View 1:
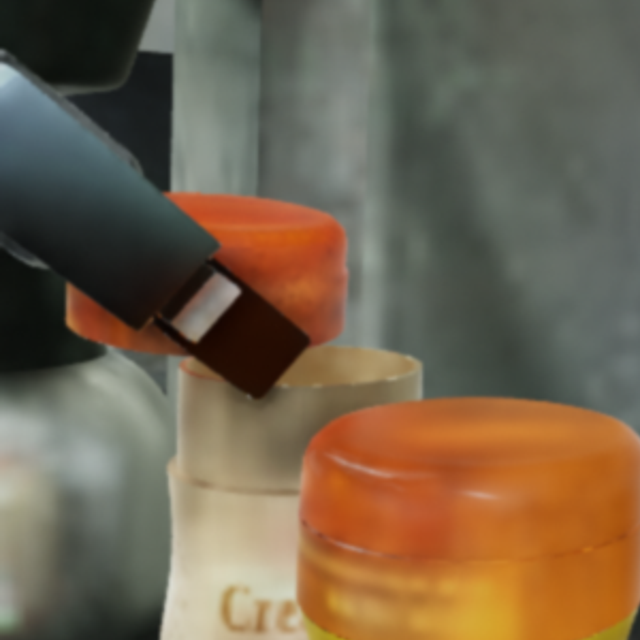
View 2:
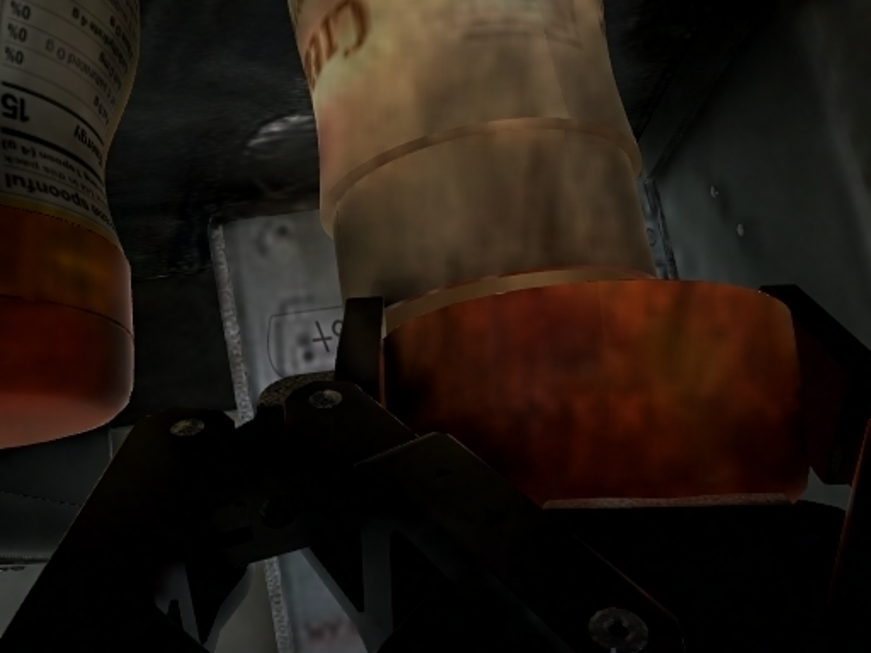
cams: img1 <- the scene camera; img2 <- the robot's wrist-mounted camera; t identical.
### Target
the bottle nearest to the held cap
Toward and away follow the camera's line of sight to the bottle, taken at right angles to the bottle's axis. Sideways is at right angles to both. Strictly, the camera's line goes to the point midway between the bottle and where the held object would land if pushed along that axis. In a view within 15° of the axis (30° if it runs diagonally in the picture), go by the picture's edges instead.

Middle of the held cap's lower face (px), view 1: (210, 321)
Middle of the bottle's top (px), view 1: (304, 363)
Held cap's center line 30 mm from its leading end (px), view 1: (217, 221)
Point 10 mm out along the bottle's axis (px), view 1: (305, 330)
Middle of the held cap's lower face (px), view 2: (577, 342)
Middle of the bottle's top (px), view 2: (502, 322)
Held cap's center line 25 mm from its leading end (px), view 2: (588, 474)
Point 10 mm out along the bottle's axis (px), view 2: (510, 365)
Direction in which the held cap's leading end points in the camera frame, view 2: [-0.04, -0.96, 0.27]
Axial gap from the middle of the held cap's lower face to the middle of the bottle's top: 12.4 mm
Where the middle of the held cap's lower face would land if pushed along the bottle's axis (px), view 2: (564, 280)
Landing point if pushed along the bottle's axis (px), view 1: (209, 363)
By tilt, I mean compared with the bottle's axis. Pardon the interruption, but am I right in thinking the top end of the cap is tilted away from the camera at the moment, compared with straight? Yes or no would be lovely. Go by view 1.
No
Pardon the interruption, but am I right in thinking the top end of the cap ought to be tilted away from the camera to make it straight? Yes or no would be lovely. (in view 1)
Yes
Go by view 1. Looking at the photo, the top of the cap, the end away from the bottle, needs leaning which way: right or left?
left
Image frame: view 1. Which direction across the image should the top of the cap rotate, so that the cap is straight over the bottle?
Left
